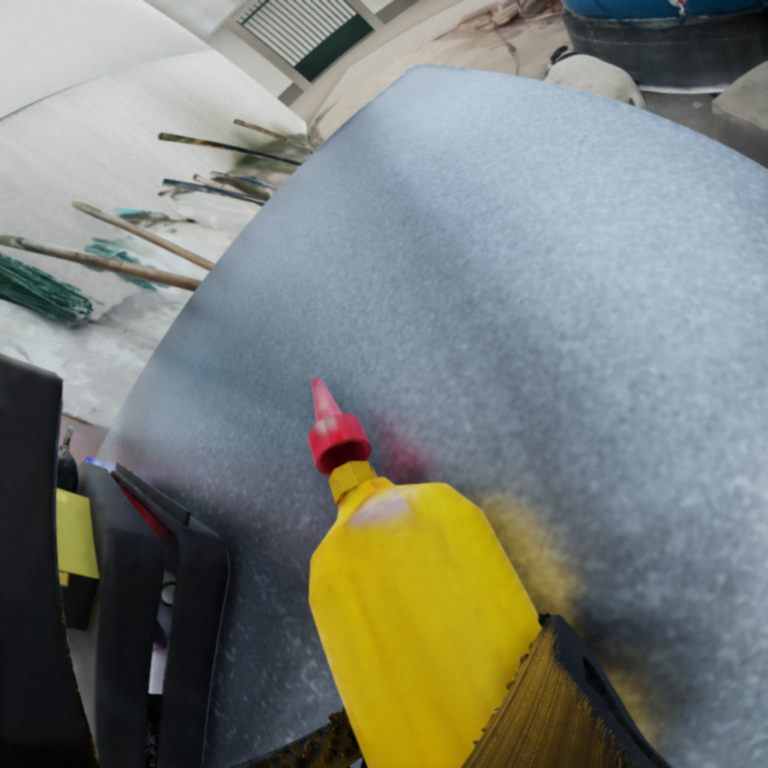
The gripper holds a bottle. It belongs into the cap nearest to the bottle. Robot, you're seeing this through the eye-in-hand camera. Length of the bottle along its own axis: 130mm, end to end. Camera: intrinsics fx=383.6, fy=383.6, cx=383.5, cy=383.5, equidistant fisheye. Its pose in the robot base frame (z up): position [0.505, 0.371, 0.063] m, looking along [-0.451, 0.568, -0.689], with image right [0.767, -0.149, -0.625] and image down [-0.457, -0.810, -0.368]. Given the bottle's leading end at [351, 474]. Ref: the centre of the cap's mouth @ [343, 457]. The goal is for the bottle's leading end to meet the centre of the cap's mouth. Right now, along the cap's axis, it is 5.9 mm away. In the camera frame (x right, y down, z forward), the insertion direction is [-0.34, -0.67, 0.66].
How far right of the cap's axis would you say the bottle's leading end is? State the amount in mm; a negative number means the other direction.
0
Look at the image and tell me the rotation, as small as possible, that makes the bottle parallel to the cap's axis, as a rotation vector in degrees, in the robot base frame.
[2, 0, 0]
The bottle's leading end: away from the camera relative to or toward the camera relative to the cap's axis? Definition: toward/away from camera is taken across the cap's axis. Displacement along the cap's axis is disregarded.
Away
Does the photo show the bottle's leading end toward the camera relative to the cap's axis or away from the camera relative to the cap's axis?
Away
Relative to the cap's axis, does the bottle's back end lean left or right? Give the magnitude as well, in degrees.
Left, 1°
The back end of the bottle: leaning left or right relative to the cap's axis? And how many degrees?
Left, 1°
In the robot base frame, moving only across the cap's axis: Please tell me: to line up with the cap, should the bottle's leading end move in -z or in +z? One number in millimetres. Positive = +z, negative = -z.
2
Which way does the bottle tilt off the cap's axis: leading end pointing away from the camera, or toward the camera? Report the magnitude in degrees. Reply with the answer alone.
Away, 1°
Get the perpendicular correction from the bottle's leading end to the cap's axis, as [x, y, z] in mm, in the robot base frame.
[0.8, 0.2, 1.9]
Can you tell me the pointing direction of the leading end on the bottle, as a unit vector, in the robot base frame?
[-0.26, 0.97, -0.02]
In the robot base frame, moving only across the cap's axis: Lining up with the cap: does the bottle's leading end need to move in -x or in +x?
+x
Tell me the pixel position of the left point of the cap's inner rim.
[319, 466]
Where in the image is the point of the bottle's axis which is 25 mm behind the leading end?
[376, 542]
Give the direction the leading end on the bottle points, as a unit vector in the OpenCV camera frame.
[-0.33, -0.66, 0.68]
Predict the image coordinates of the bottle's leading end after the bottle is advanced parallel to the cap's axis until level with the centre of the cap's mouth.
[346, 460]
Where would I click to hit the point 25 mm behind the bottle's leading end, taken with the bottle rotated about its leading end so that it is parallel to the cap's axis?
[377, 542]
